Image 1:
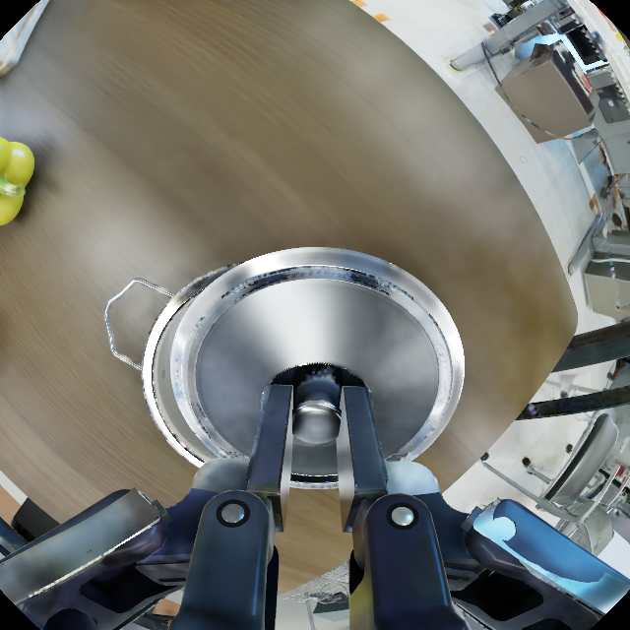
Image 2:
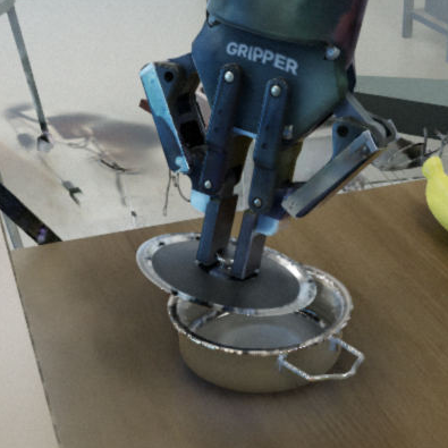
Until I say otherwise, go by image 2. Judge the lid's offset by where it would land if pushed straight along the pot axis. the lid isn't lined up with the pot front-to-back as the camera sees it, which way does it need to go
forward, toward the camera
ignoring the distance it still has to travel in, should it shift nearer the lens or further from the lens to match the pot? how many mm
nearer the lens, 2.5 mm
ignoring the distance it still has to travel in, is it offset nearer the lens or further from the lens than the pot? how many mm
further from the lens, 2.5 mm
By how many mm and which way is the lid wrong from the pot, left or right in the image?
17.6 mm left
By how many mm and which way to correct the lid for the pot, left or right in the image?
17.6 mm right
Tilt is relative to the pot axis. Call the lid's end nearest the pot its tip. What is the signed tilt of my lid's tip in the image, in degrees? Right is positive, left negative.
-13.2°
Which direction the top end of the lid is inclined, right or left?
It is inclined to the right.
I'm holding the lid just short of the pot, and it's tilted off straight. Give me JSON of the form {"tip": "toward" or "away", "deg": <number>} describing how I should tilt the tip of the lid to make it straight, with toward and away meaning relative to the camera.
{"tip": "away", "deg": 4.4}
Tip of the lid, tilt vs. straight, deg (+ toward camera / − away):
4.4°
